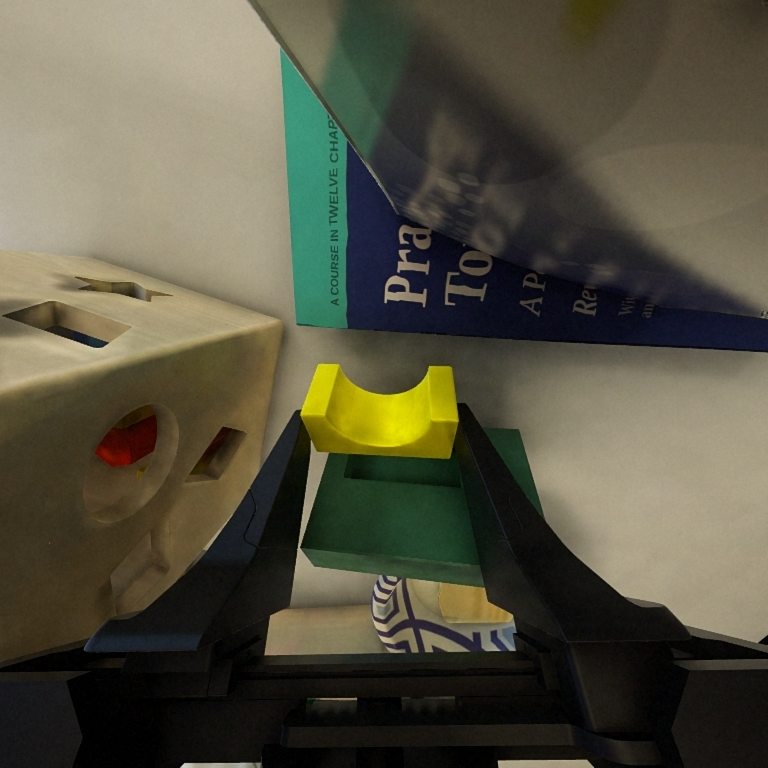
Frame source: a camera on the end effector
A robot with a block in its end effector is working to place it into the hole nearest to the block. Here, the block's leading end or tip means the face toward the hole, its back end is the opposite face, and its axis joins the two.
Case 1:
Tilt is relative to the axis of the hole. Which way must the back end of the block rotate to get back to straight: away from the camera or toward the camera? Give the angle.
Away from the camera, 4°

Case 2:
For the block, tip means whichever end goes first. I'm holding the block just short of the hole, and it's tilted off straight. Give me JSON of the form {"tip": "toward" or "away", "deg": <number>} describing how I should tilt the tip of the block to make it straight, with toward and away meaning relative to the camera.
{"tip": "toward", "deg": 4}

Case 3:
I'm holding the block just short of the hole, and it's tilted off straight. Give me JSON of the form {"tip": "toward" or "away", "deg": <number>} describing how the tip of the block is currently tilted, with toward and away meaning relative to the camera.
{"tip": "away", "deg": 4}

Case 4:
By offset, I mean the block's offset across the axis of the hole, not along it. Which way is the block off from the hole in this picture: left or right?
left

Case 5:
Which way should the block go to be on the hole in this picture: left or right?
right

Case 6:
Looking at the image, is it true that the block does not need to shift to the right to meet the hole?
No

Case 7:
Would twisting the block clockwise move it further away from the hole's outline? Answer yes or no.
No
